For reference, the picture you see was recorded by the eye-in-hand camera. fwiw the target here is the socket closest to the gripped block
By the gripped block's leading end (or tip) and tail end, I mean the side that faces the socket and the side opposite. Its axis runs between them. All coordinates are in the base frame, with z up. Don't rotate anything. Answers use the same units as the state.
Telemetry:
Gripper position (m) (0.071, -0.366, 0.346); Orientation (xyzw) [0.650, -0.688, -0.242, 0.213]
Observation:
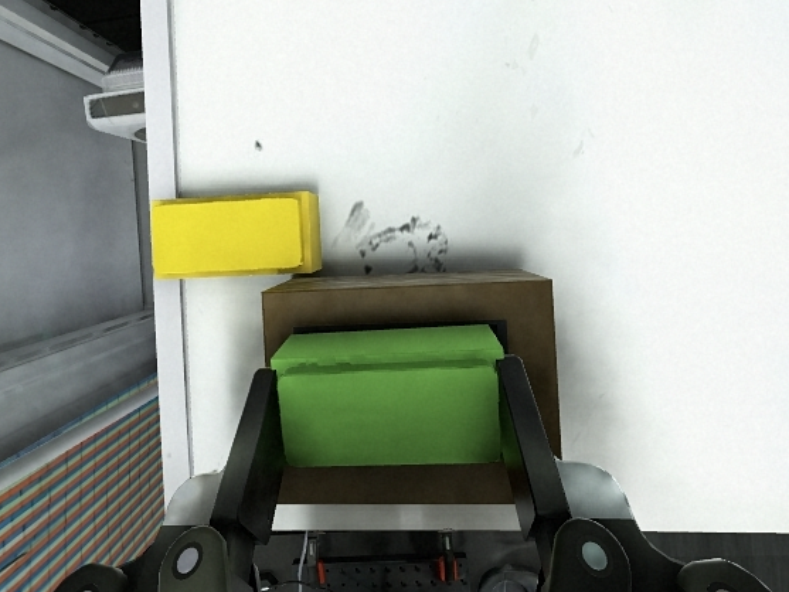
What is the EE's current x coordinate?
0.071
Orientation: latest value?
[0.650, -0.688, -0.242, 0.213]
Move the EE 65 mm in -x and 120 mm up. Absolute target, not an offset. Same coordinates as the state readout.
(0.006, -0.366, 0.466)
